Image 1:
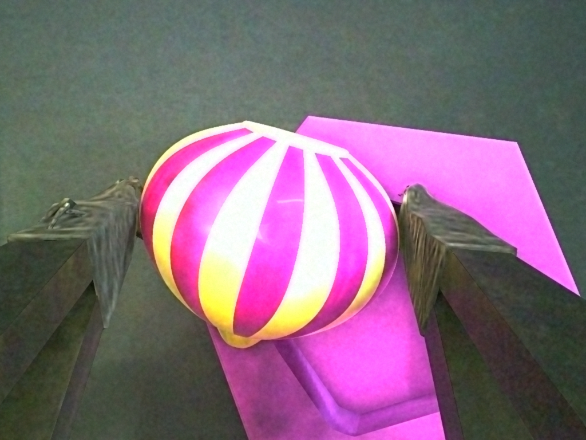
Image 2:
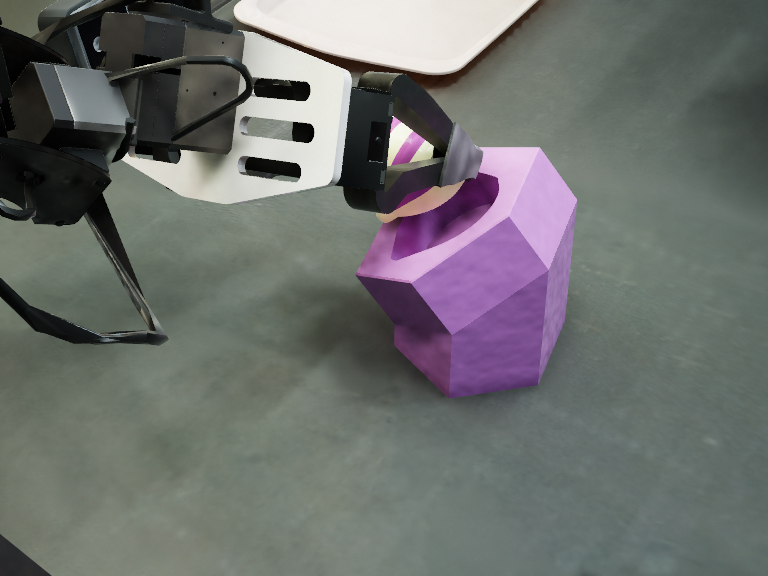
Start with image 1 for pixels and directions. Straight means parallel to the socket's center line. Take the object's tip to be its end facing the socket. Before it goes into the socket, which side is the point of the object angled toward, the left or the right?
It's angled toward the left.
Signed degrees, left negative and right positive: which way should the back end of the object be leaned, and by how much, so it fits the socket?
-12°
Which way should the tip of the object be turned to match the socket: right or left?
Right
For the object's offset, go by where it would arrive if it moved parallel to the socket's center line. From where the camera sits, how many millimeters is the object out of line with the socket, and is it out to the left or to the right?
24 mm, to the left
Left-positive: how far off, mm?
24 mm
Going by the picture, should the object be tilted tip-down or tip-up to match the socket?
tip-down
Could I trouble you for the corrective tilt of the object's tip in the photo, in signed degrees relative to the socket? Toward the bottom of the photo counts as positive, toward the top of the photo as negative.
+17°
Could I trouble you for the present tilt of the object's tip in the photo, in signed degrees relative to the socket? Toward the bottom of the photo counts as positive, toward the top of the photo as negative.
-17°
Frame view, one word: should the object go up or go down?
down
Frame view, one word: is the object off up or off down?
up
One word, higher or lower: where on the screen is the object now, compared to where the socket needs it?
higher
